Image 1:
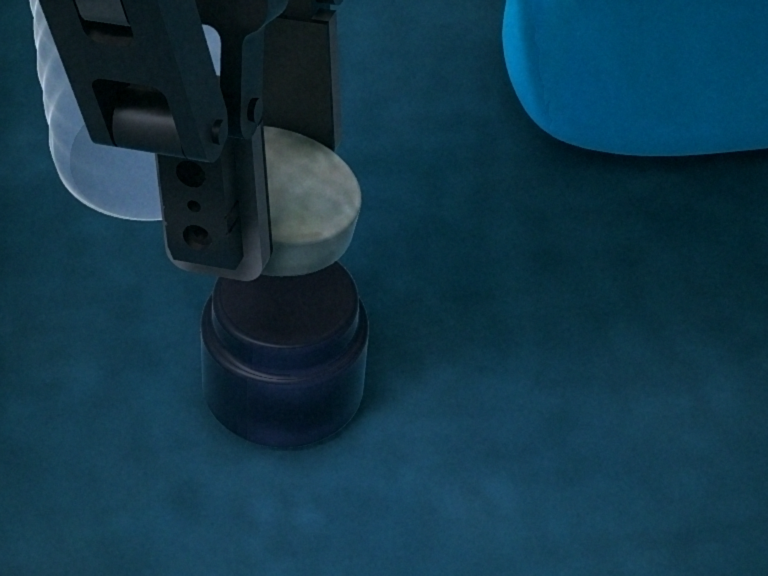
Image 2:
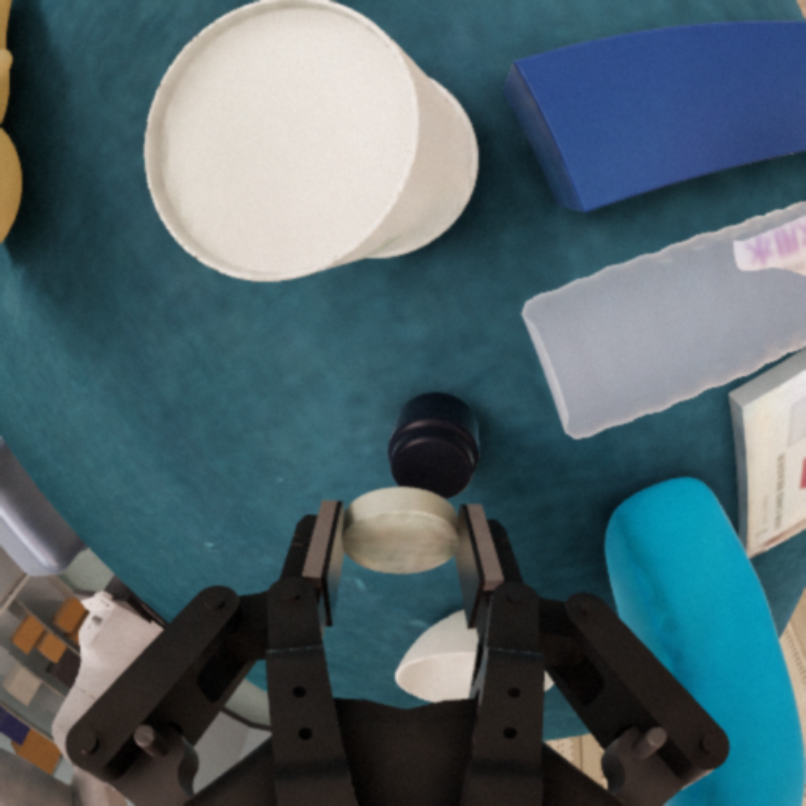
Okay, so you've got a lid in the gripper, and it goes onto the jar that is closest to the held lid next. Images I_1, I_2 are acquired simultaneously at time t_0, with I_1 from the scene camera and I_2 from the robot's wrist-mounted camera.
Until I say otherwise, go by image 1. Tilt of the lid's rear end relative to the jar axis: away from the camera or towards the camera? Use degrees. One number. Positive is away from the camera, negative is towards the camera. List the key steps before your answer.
If it were straight, the lid would be seen about 44° from end-on
It's seen about 51° from end-on
Its rear end leans 51 - 44 = 7° away from the camera, so its leading end points towards the camera
Answer: 7

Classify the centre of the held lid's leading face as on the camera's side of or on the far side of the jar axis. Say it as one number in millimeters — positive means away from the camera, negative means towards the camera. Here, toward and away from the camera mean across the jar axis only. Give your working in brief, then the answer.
Image 1: leading end at (264, 216), jar at (285, 293)
Image 2: leading end at (400, 522), jar at (430, 472)
Let g be the gap along the axis, d the offset away from image 1's camera, and s the offset to the right in image 1
s ≈ -5.3 mm
In image 1 it looks 16.9 mm out along the axis: 0.67 g + 0.74 d + 0.01 s = 16.9
In image 2 it looks 18.9 mm out along the axis: 0.64 g - 0.27 d + 0.72 s = 18.9
Solving: g = 32.7 mm, d = -6.7 mm
Answer: -6.7

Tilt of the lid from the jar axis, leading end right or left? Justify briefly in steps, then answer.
Leading end at (264, 216)
10 mm back along its center line: (273, 182)
If it were straight, that would be at (265, 184)
The difference has a component of 7.8 px right
At about 4.56 px/mm, that's 7.8 / 4.56 = 1.7 mm
Its rear end leans asin(1.7 / 10) = 10° that way, so its leading end points left
Answer: Left
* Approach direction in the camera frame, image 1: [-0.05, 0.67, 0.74]
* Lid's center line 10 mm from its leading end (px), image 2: (400, 546)
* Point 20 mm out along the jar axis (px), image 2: (426, 506)
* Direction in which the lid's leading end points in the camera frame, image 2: [-0.01, -0.61, 0.79]
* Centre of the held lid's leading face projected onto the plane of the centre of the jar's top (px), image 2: (412, 465)
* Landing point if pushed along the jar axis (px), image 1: (262, 313)

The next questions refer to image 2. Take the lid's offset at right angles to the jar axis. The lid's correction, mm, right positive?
8.2 mm
